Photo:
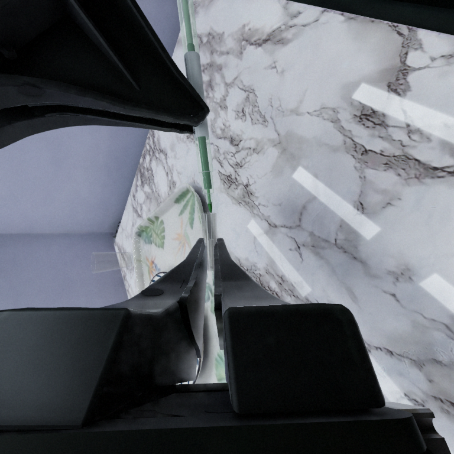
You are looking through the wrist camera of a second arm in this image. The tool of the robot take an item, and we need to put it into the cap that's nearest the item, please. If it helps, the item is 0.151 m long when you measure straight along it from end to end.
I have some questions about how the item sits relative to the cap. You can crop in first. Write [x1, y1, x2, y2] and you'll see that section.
[170, 160, 270, 260]
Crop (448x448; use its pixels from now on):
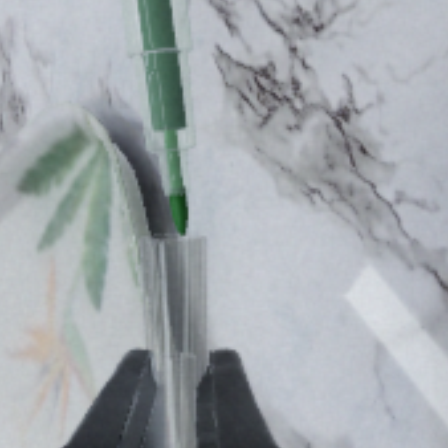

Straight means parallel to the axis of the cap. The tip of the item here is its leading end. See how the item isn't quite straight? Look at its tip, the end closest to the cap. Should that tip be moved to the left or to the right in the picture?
Left

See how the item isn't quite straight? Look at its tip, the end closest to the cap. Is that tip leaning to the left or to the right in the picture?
Right

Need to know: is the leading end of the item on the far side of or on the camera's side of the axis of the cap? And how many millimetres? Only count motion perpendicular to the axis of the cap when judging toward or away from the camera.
Hard to tell from this view: probably between 20.0 mm to the camera's side and 0.0 mm. I'd look again from closer, or from another side.

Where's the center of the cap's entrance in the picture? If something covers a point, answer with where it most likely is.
(173, 237)

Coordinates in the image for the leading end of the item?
(182, 236)

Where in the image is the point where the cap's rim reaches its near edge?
(173, 240)

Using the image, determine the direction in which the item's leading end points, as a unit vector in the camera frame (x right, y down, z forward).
[0.11, 0.99, 0.11]

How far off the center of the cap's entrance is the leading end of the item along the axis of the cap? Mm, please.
0.6 mm

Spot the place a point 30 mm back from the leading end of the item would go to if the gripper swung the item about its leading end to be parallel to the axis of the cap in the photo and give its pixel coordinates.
(179, 30)

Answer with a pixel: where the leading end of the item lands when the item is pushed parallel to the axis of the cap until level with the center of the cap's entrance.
(182, 240)

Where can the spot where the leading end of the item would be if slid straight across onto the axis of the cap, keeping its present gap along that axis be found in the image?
(173, 233)
